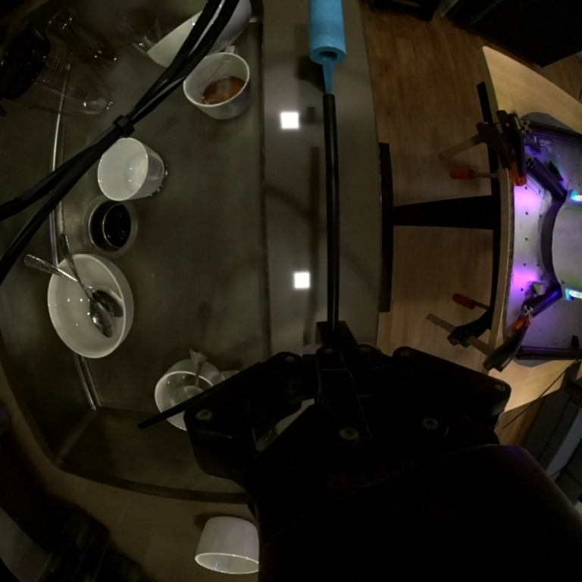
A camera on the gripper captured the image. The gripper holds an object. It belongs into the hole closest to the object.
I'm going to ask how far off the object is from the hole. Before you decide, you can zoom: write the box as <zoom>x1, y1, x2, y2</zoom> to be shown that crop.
<zoom>280, 30, 390, 140</zoom>
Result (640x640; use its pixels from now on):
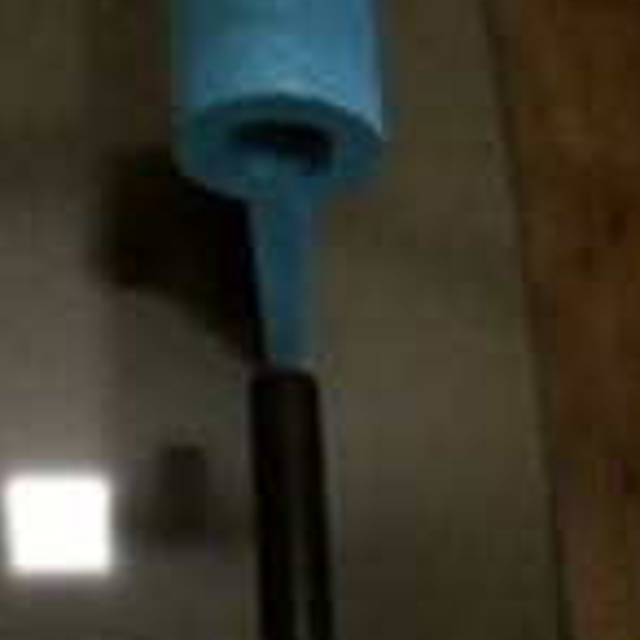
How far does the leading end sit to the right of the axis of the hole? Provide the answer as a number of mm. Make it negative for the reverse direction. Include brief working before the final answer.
Leading end at (282, 381), hole at (277, 151)
Gap along the axis ≈ 26.2 mm
Pushed straight in, it lands at (277, 196)
Its miss has a component of 2.0 px to the left
Scale that way ≈ 9.05 px/mm
Offset = 2.0 / 9.05 = 0.2 mm
So: -0.2
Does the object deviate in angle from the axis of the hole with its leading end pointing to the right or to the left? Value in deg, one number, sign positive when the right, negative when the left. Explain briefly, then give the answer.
Leading end at (282, 381)
30 mm back along its center line: (295, 612)
If it were straight, that would be at (286, 623)
The difference has a component of 9.0 px to the right
At about 9.58 px/mm, that's 9.0 / 9.58 = 0.9 mm
Its back end leans asin(0.9 / 30) = 2° that way, so its leading end points to the left
So: -2
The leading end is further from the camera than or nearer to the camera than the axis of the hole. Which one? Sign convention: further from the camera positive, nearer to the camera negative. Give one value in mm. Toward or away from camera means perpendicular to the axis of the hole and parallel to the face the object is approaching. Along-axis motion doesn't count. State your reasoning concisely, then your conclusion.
Leading end at (282, 381), hole at (277, 151)
Gap along the axis ≈ 26.2 mm
Pushed straight in, it lands at (277, 196)
Its miss has a component of 45.4 px further from the camera
Scale that way ≈ 4.68 px/mm
Offset = 45.4 / 4.68 = 9.7 mm
So: 9.7
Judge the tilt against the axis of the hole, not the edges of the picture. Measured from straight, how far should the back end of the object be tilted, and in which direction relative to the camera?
6°, away from the camera
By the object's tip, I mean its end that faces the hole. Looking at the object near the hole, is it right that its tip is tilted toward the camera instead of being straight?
No
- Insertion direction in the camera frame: [0.01, -0.97, -0.23]
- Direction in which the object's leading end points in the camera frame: [-0.01, -0.99, -0.12]
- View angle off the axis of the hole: 54°
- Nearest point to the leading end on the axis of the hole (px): (283, 340)
